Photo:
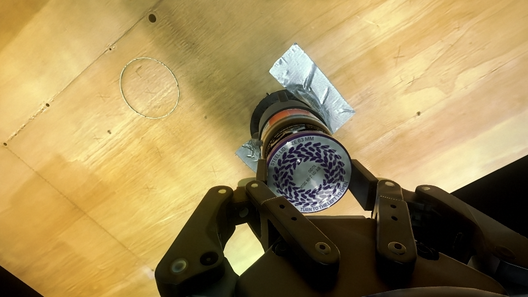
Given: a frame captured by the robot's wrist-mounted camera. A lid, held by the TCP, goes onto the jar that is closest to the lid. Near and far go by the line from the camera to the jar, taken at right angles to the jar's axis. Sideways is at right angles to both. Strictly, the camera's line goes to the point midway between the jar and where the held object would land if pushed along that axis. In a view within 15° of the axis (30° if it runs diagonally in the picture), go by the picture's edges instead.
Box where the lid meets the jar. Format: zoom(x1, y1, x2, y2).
zoom(250, 80, 400, 230)
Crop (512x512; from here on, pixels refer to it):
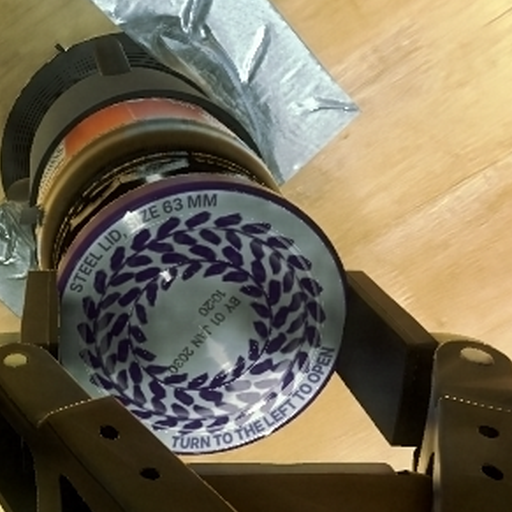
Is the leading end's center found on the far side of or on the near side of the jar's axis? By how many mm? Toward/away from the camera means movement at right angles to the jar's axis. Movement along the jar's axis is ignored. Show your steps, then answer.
Leading end at [191, 310], jar at [180, 289]
Gap along the axis ≈ 5.4 mm
Pushed straight on, it lands at [187, 300]
Its miss has a component of 13.4 px to the far side
Scale that way ≈ 3.82 px/mm
Offset = 13.4 / 3.82 = 3.5 mm
Answer: 3.5 mm to the far side
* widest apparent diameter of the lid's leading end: 287 px
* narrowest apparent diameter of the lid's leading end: 255 px
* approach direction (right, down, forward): [0.01, -0.32, 0.95]
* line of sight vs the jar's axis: 25 degrees
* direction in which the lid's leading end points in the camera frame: [-0.01, -0.32, 0.95]
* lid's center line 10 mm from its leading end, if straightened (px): [200, 329]
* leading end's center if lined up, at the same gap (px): [184, 298]
